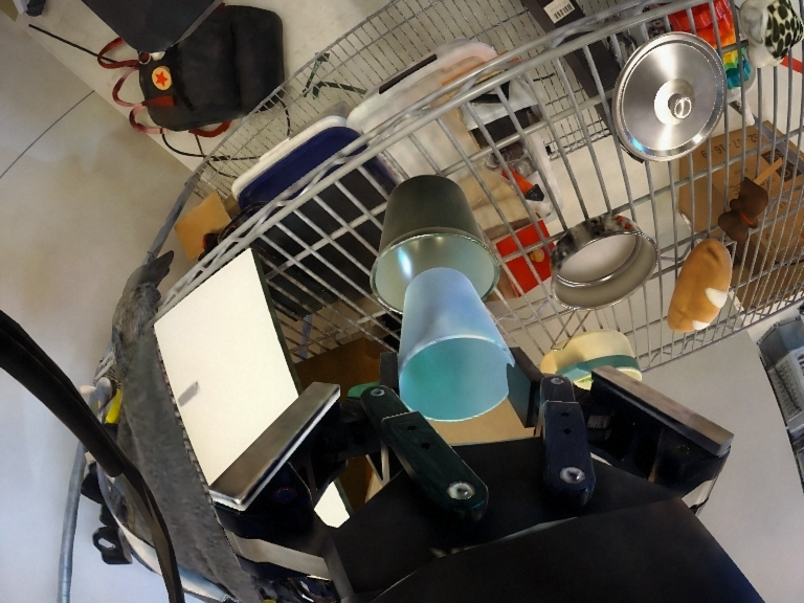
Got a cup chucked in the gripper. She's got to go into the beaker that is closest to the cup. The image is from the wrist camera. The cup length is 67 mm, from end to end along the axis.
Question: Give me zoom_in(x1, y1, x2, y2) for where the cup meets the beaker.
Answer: zoom_in(280, 150, 570, 440)
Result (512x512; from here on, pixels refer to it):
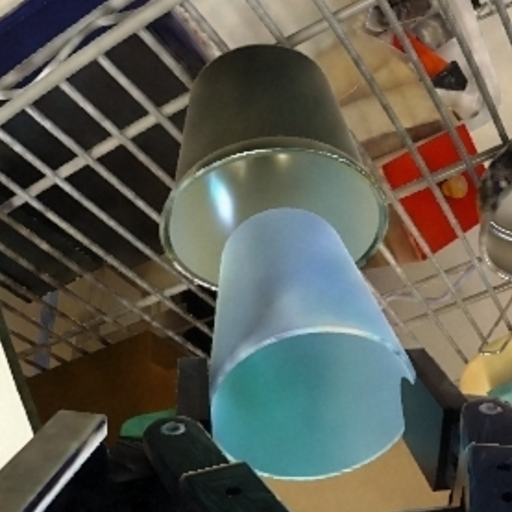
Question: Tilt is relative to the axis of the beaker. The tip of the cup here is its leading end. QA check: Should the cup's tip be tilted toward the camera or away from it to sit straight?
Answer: The tip should be tilted 19.6° toward the camera.
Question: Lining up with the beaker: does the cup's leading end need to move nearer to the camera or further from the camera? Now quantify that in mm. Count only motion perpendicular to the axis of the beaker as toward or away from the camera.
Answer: Nearer, 4.6 mm
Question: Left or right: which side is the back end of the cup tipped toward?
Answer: Right
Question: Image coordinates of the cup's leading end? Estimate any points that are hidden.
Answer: (282, 260)
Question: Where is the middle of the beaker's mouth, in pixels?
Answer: (275, 233)
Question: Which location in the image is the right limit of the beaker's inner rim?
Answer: (384, 222)
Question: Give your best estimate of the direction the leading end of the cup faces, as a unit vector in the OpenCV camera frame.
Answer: [-0.04, -0.54, 0.84]
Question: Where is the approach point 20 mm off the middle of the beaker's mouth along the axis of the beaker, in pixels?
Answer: (280, 283)
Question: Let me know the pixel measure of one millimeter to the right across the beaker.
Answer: 3.1
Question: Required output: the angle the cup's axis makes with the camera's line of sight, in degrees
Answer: 33.2 degrees
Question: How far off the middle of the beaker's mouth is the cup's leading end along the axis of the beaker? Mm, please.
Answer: 7.6 mm
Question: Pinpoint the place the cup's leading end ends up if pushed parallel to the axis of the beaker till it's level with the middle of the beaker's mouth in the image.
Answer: (280, 242)
